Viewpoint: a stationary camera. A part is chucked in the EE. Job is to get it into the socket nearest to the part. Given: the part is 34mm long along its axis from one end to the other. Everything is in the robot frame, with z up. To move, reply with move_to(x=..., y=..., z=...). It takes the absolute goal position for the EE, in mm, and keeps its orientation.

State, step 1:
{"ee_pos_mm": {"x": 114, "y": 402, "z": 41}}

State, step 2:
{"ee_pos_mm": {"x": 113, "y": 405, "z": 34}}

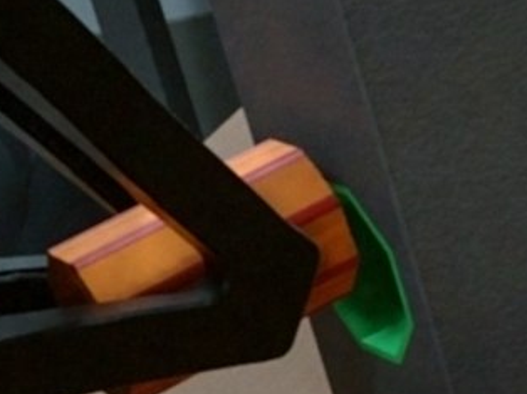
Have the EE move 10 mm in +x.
move_to(x=123, y=405, z=34)
